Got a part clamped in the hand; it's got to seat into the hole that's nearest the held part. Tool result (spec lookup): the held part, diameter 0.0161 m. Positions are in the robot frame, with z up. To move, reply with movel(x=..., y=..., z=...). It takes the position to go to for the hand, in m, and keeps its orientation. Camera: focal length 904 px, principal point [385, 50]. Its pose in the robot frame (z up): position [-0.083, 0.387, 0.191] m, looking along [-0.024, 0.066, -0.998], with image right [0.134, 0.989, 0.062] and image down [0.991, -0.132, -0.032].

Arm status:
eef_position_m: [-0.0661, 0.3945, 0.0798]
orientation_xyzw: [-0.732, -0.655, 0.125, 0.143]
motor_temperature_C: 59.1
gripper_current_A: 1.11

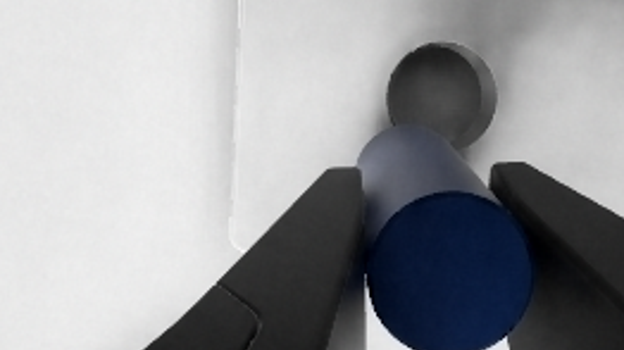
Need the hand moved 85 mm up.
movel(x=-0.0661, y=0.3945, z=0.1648)

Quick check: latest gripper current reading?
1.11 A

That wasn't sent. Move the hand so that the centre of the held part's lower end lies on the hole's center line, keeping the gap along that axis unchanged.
movel(x=-0.0772, y=0.4016, z=0.0798)
